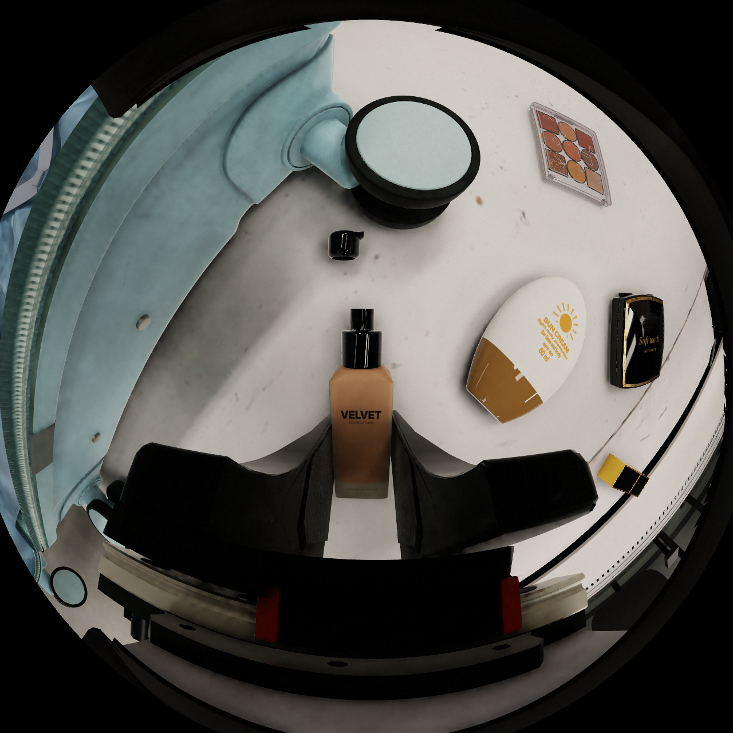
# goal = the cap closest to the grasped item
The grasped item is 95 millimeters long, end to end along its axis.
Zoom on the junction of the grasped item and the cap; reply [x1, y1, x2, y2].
[260, 250, 420, 410]
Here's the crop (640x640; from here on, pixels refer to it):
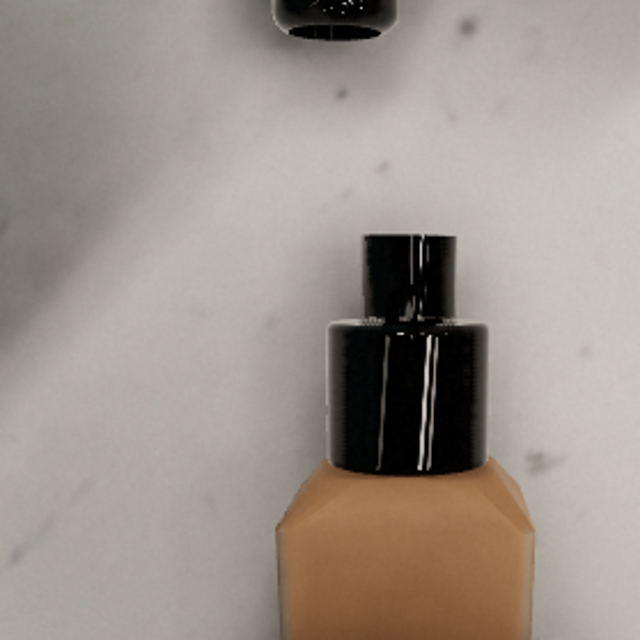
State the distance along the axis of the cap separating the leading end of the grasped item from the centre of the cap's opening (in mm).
24.2 mm
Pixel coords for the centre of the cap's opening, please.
(334, 32)
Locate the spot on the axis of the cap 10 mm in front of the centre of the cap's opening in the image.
(332, 114)
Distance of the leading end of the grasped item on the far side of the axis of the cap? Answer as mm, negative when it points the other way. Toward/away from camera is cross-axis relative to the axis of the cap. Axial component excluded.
-2.1
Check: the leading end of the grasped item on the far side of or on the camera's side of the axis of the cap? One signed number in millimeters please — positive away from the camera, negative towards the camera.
-2.1
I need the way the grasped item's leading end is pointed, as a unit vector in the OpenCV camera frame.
[0.00, -0.98, -0.19]
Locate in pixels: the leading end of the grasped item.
(408, 235)
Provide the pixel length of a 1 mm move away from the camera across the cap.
1.5
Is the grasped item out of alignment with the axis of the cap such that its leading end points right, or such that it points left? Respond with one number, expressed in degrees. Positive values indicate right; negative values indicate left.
-1
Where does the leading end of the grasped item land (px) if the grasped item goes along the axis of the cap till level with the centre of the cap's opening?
(414, 31)
